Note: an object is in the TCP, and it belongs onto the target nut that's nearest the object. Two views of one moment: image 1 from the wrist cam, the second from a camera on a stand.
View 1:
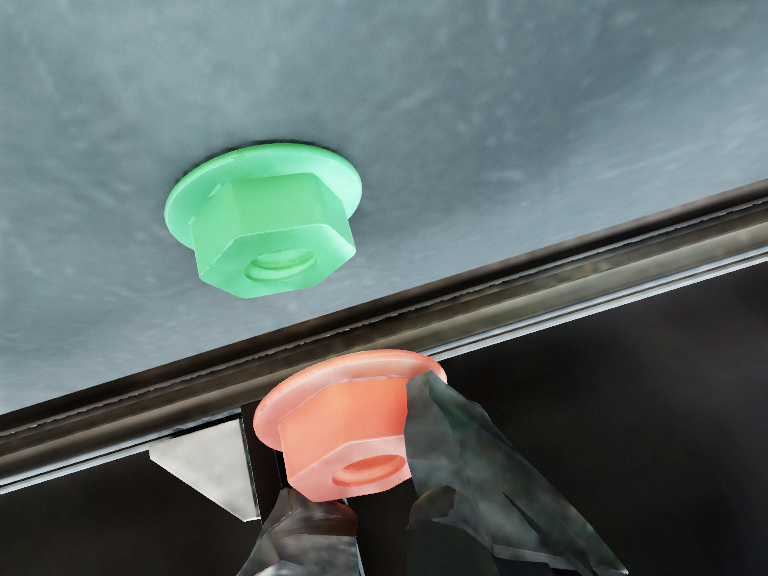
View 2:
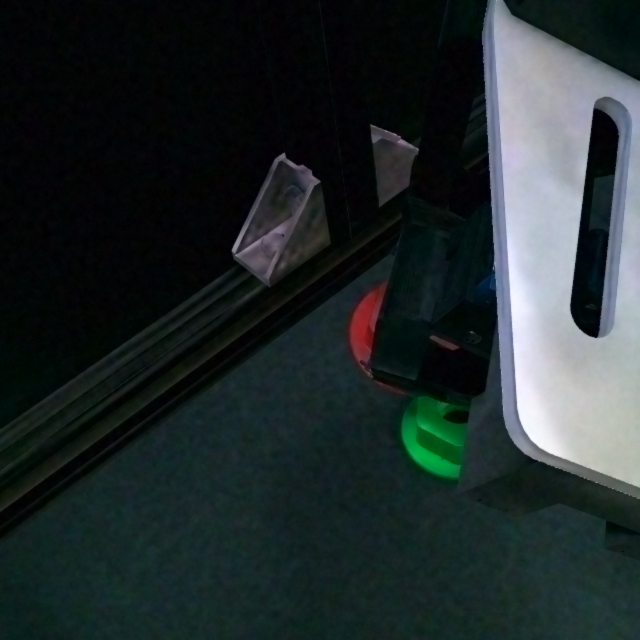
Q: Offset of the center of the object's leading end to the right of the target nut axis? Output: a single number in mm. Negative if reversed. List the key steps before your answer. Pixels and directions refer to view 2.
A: Leading end at (413, 337), target nut at (459, 404)
Gap along the axis ≈ 23.1 mm
Pushed straight on, it lands at (416, 388)
Its miss has a component of 41.5 px to the left
Scale that way ≈ 3.54 px/mm
Offset = 41.5 / 3.54 = 11.7 mm
Final answer: -11.7
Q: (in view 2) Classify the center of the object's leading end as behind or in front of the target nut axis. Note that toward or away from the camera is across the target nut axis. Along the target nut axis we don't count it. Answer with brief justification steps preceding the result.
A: View 2: leading end at (413, 337), target nut at (459, 404)
View 1: leading end at (351, 401), target nut at (281, 266)
Let g be the gap along the axis, d the offset away from view 2's camera, and s the offset to the right in view 2
s ≈ -11.7 mm
In view 2 it looks 18.0 mm out along the axis: 0.58 g + 0.82 d + 0.03 s = 18.0
In view 1 it looks 25.8 mm out along the axis: 0.9 g + 0.36 d - 0.23 s = 25.8
Solving: g = 23.3 mm, d = 5.9 mm
Final answer: Behind
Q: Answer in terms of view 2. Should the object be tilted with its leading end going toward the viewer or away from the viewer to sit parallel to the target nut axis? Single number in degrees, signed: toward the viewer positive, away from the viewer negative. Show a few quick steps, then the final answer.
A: Leading end at (413, 337)
10 mm back along its center line: (417, 320)
If it were straight, that would be at (411, 313)
The difference has a component of 6.2 px toward the viewer
At about 2.92 px/mm, that's 6.2 / 2.92 = 2.1 mm
Its rear end leans asin(2.1 / 10) = 12° that way, so its leading end points away from the viewer
Final answer: 12
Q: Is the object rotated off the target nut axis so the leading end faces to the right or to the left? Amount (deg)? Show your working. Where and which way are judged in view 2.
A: Leading end at (413, 337)
10 mm back along its center line: (417, 320)
If it were straight, that would be at (411, 313)
The difference has a component of 6.1 px to the right
At about 3.86 px/mm, that's 6.1 / 3.86 = 1.6 mm
Its rear end leans asin(1.6 / 10) = 9° that way, so its leading end points to the left
Final answer: 9° left
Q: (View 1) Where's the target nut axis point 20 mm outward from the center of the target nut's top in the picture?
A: (307, 379)
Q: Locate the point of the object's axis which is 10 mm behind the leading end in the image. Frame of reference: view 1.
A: (365, 455)
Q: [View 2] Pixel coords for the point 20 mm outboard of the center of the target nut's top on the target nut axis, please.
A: (458, 361)
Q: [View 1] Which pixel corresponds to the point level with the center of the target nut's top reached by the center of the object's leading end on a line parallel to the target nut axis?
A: (321, 284)
